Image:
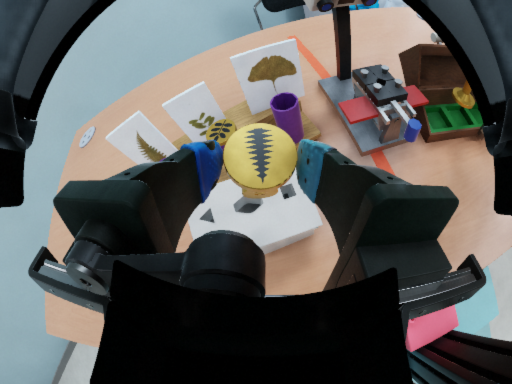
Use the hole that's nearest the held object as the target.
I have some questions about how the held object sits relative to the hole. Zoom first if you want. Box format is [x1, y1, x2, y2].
[200, 140, 310, 250]
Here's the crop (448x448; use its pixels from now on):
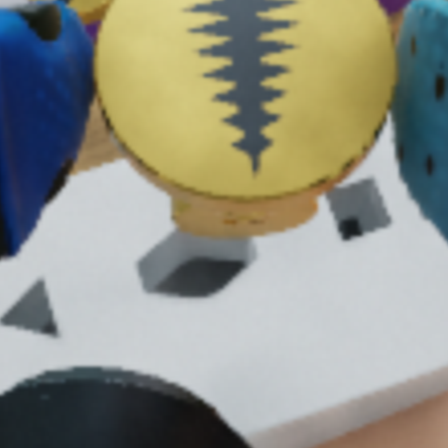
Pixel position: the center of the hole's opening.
[196, 259]
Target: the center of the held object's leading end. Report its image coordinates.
[243, 220]
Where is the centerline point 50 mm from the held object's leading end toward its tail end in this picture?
[244, 123]
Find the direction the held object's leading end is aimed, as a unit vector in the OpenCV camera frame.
[0.01, 0.30, 0.95]
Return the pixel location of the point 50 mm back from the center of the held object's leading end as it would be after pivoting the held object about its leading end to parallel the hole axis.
[248, 124]
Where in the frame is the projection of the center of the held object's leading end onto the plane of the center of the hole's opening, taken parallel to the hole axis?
[241, 261]
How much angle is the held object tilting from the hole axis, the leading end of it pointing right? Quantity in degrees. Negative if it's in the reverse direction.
1
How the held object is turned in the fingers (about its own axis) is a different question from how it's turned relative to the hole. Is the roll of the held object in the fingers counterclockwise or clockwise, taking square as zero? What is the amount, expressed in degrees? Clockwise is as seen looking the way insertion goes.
counterclockwise, 5°
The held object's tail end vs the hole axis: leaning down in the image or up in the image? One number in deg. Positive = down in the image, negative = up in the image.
0
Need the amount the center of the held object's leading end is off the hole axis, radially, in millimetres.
10.7 mm
